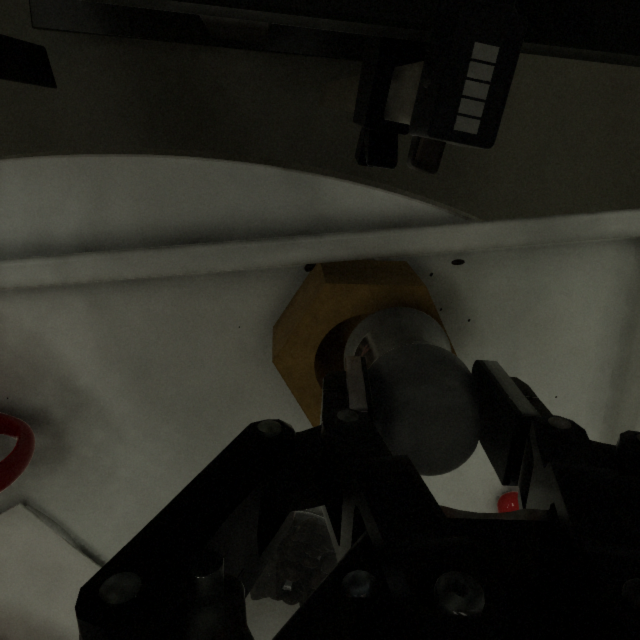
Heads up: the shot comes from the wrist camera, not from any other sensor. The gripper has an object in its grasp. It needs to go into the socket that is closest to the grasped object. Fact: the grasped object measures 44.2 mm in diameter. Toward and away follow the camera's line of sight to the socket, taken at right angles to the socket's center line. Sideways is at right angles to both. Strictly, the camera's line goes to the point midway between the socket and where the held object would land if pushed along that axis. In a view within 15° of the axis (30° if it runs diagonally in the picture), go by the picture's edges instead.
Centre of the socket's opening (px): (368, 363)
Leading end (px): (396, 358)
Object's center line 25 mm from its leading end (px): (406, 379)
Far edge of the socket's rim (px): (385, 405)
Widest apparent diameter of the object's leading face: 107 px
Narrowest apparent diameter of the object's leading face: 101 px
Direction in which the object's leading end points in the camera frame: [0.00, -0.23, 0.97]
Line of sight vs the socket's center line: 30°
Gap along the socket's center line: 6.3 mm
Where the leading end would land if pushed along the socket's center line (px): (393, 351)
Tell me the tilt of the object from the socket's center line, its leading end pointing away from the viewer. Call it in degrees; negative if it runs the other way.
11
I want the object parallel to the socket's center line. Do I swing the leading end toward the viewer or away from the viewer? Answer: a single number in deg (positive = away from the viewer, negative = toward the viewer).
-11
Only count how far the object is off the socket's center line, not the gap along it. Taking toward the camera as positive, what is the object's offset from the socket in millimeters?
1.0 mm
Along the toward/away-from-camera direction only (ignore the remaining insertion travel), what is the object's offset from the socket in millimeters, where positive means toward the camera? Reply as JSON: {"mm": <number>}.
{"mm": 1.0}
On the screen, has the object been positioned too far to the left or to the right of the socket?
It has been positioned too far to the right.
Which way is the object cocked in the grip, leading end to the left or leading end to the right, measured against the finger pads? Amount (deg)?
0°
